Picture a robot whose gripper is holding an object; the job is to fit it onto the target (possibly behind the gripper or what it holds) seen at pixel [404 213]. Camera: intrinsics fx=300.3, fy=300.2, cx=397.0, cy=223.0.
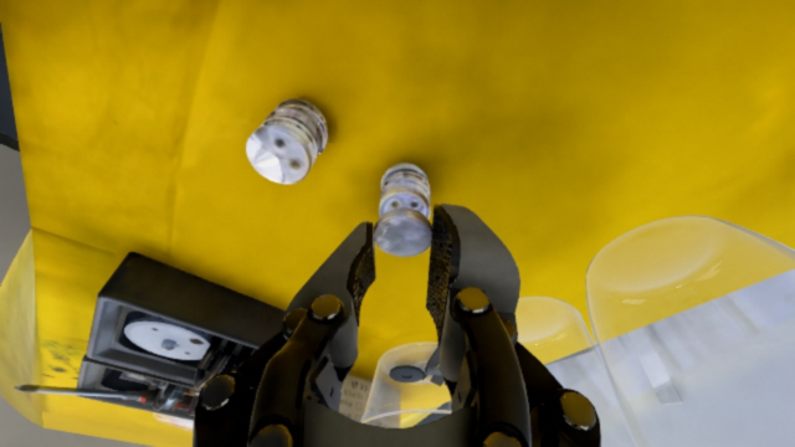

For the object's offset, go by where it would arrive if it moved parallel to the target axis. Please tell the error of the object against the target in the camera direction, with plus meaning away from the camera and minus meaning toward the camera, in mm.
-5.8 mm
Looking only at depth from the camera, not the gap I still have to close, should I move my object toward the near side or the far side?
Toward the far side.
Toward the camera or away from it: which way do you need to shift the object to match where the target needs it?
Away
